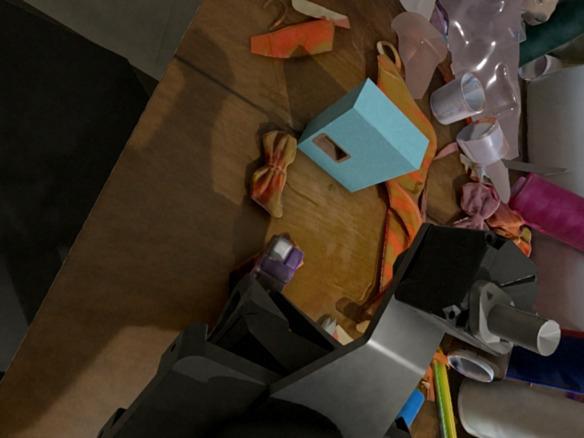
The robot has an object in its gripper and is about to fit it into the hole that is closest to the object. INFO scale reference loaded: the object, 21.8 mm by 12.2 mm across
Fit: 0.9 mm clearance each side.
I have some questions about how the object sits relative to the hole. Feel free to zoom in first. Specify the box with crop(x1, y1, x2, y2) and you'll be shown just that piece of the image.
crop(180, 90, 450, 360)
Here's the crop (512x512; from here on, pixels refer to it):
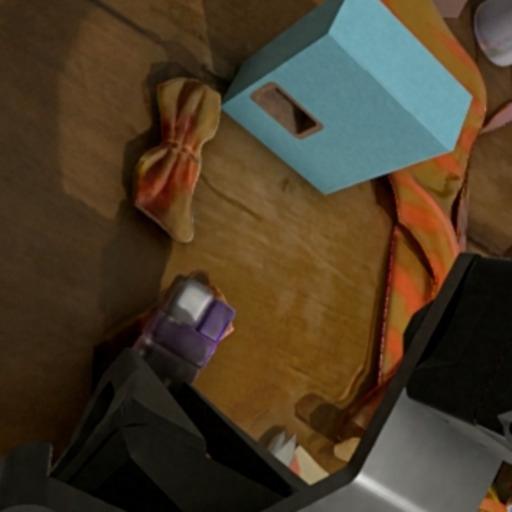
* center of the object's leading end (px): (208, 289)
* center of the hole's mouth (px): (286, 111)
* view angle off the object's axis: 86.7°
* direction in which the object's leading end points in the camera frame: [0.52, -0.84, 0.12]
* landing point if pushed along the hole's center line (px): (299, 106)
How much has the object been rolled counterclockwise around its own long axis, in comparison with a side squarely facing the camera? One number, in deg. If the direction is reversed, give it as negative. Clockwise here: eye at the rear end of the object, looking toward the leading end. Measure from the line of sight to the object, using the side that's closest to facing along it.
-20.5
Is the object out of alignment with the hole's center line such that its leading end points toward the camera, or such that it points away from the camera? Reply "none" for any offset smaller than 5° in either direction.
toward
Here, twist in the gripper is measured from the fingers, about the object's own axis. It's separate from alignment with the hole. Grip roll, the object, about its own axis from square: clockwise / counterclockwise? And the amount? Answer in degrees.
2.6° counterclockwise
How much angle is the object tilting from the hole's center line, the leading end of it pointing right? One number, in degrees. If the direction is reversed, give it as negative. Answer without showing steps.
4.7
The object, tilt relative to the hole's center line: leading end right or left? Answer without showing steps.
right
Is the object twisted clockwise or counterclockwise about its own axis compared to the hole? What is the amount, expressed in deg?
1.9° counterclockwise
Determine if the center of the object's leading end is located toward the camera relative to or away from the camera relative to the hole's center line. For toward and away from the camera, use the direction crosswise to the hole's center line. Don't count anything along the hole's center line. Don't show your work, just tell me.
toward
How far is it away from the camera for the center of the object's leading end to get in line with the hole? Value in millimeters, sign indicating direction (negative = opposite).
6.5
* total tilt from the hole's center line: 16.6°
